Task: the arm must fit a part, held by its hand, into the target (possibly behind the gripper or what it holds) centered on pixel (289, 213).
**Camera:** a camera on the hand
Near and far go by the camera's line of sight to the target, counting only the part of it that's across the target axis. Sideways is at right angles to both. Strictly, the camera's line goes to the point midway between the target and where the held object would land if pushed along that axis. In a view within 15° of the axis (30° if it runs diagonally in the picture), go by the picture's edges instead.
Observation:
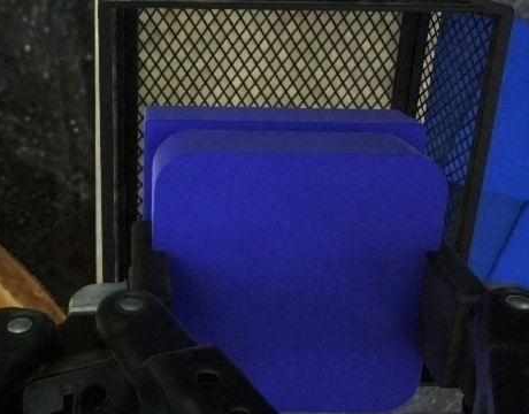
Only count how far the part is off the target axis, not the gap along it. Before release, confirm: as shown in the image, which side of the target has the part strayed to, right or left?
Left
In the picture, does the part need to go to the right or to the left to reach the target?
It needs to go to the right.
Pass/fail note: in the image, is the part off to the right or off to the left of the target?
Off to the left
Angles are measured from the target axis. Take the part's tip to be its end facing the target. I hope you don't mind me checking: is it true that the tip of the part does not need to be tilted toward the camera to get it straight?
No
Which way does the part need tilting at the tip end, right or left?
Right
